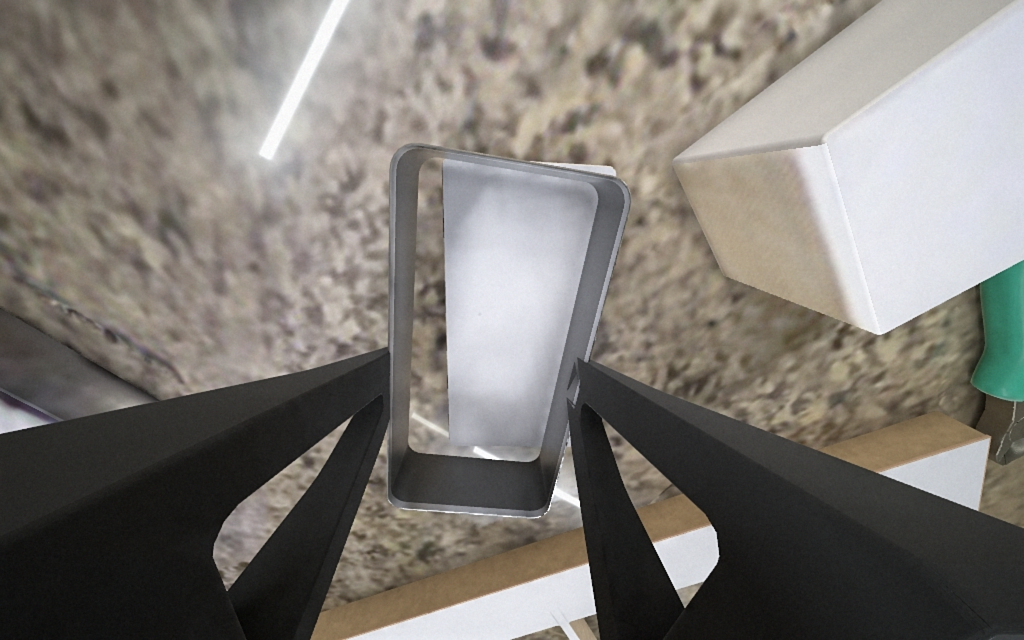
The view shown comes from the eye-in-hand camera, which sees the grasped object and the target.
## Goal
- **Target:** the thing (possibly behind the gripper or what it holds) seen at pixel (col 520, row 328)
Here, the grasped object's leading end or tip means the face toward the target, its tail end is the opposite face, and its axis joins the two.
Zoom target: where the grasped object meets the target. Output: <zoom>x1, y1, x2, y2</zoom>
<zoom>200, 30, 720, 550</zoom>
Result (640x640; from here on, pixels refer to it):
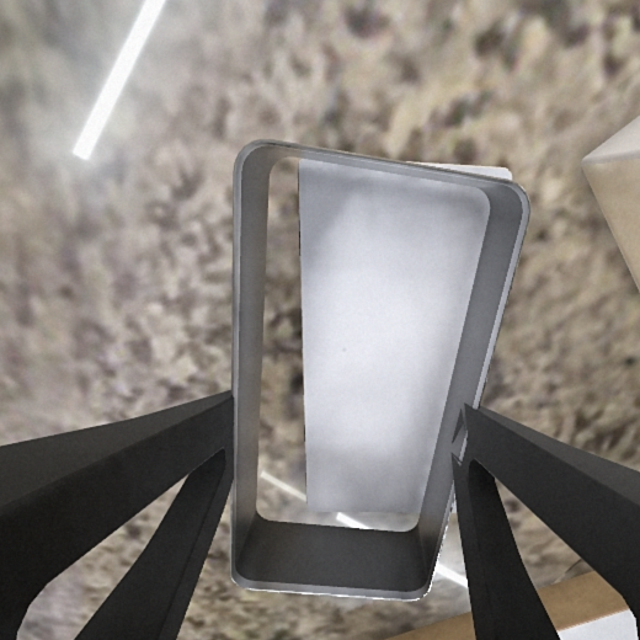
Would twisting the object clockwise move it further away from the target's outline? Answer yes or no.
Yes
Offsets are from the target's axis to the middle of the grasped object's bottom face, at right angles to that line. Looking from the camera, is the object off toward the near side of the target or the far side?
Far side
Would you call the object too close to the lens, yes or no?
No
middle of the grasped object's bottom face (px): (357, 379)
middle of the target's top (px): (393, 367)
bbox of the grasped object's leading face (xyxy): [253, 148, 499, 534]
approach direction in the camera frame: [-0.04, -0.37, 0.93]
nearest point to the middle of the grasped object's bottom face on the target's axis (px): (394, 371)
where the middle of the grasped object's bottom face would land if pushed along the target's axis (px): (357, 375)
